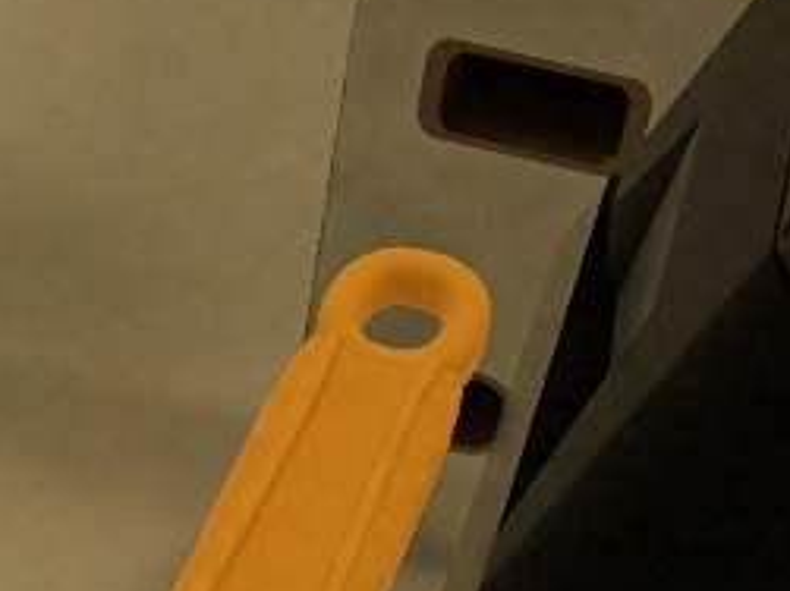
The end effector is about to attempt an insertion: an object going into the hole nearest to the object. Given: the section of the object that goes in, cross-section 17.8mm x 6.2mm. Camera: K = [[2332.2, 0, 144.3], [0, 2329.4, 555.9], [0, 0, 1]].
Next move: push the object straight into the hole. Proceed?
No. Swing the object's rear end 2° to the near side, pivoting on its leading end. Move the object 4 mm right. Then guide it straight in.
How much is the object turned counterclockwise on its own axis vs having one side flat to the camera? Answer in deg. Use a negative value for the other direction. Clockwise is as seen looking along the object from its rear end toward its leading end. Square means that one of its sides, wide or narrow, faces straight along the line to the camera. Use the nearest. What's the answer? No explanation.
12
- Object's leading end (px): (429, 268)
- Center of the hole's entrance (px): (532, 109)
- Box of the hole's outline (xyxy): [438, 53, 629, 164]
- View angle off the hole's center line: 29°
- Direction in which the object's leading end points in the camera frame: [0.33, -0.62, 0.71]
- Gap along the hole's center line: 39 mm
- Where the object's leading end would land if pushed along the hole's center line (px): (495, 107)
